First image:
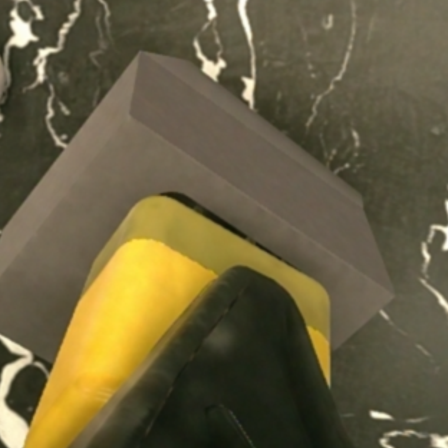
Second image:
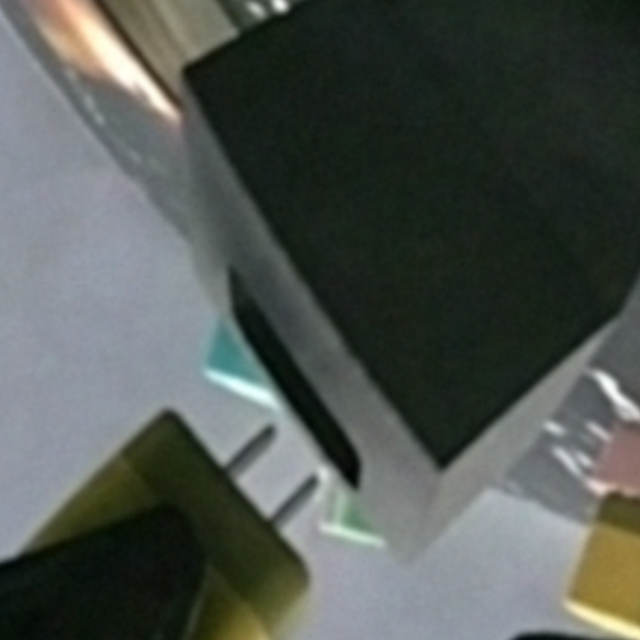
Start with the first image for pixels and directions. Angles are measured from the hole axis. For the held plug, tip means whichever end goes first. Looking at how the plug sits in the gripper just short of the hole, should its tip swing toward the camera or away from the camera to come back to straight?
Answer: Its tip should swing 5° away from the camera.
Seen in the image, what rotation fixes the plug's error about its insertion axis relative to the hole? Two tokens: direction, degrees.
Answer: clockwise 6
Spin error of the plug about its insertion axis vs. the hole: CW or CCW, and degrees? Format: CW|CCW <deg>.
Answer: CCW 6
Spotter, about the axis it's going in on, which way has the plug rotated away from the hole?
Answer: Counterclockwise
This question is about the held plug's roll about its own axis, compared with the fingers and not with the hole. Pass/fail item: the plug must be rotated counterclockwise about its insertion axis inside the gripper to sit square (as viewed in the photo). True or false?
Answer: False
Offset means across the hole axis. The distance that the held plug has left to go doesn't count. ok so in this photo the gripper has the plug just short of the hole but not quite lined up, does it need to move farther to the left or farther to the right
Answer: farther to the left
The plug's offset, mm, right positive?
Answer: 3.5 mm
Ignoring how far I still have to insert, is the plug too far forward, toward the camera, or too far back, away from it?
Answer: It's too far forward.
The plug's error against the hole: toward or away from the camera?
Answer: Toward
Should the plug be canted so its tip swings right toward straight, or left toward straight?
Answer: Left
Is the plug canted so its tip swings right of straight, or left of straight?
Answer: Right
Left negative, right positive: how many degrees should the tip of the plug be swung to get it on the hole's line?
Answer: -9°
